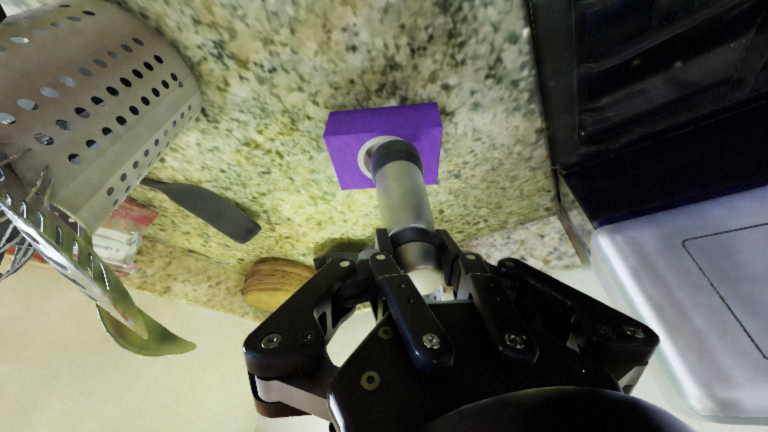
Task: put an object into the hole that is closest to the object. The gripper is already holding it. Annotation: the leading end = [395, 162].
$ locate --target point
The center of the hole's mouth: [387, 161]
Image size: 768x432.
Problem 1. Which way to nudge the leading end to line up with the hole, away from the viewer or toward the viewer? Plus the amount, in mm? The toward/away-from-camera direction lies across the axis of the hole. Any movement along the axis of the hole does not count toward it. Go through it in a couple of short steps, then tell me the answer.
Leading end at [395, 162], hole at [387, 161]
Gap along the axis ≈ 29.5 mm
Pushed straight in, it lands at [395, 145]
Its miss has a component of 16.1 px toward the viewer
Scale that way ≈ 0.72 px/mm
Offset = 16.1 / 0.72 = 22.4 mm
Final answer: 22.4 mm away
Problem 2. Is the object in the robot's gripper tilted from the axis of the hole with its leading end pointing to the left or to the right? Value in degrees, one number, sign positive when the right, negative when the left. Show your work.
Leading end at [395, 162]
50 mm back along its center line: [401, 191]
If it were straight, that would be at [396, 200]
The difference has a component of 4.6 px to the right
At about 1.14 px/mm, that's 4.6 / 1.14 = 4.0 mm
Its rear end leans asin(4.0 / 50) = 5° that way, so its leading end points to the left
Final answer: -5
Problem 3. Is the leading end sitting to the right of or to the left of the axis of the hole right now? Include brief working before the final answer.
Leading end at [395, 162], hole at [387, 161]
Gap along the axis ≈ 29.5 mm
Pushed straight in, it lands at [395, 145]
Its miss has a component of 8.0 px to the right
Scale that way ≈ 0.89 px/mm
Offset = 8.0 / 0.89 = 9.0 mm
Final answer: right
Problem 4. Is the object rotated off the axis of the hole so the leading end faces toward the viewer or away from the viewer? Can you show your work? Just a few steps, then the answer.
If it were straight, the object would be seen about 40° from end-on
It's seen about 30° from end-on
Its rear end leans 40 - 30 = 10° toward the viewer, so its leading end points away from the viewer
Final answer: away
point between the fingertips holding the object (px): [409, 241]
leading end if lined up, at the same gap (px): [387, 179]
